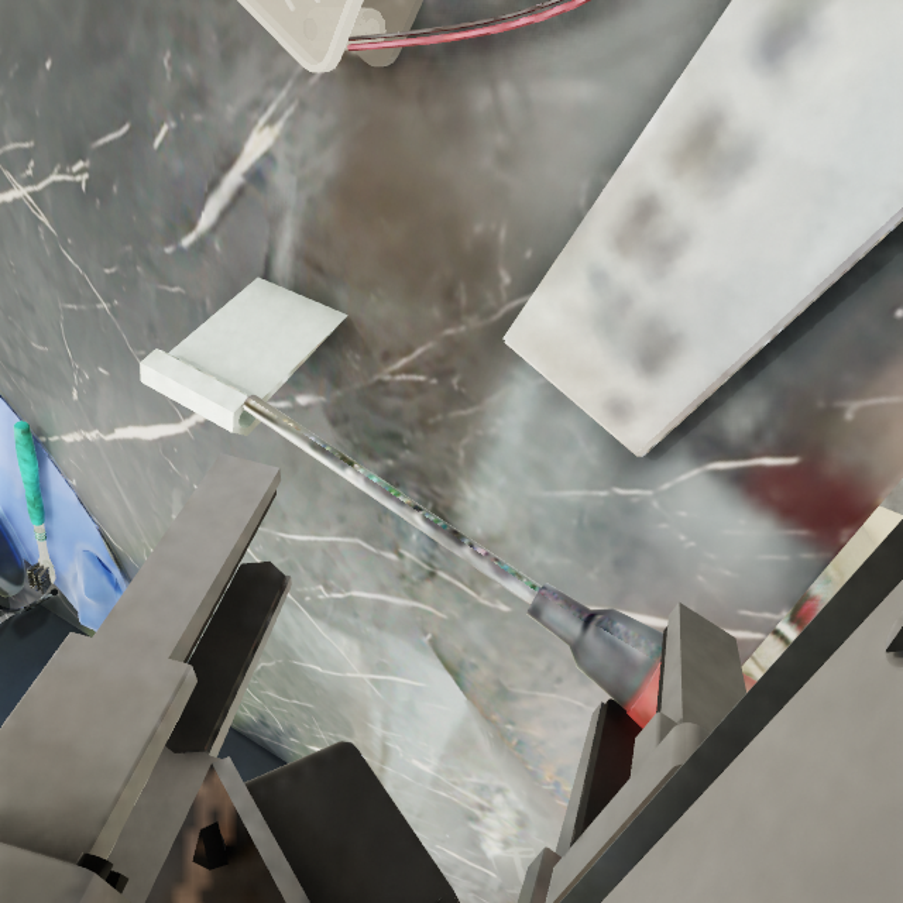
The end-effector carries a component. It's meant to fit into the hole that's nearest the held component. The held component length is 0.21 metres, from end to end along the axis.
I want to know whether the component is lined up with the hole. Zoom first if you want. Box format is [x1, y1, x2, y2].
[180, 300, 330, 450]
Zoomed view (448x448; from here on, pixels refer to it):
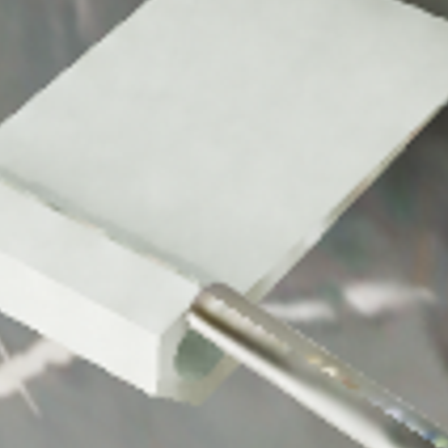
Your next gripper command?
Tilt the component's back end 6° up in the image and 3° towards the camera, pivoting on its leading end. Shift the component 4.1 mm down in the image and 5.3 mm away from the camera. Then slide it straight in.
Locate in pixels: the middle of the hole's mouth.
[201, 349]
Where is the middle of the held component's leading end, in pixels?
[205, 302]
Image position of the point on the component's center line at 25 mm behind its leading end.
[396, 436]
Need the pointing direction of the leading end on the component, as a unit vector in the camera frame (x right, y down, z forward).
[-0.79, -0.51, 0.33]
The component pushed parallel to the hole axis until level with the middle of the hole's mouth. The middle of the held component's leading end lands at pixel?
[190, 295]
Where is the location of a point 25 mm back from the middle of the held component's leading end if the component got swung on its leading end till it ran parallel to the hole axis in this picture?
[403, 406]
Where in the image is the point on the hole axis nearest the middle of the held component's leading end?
[216, 357]
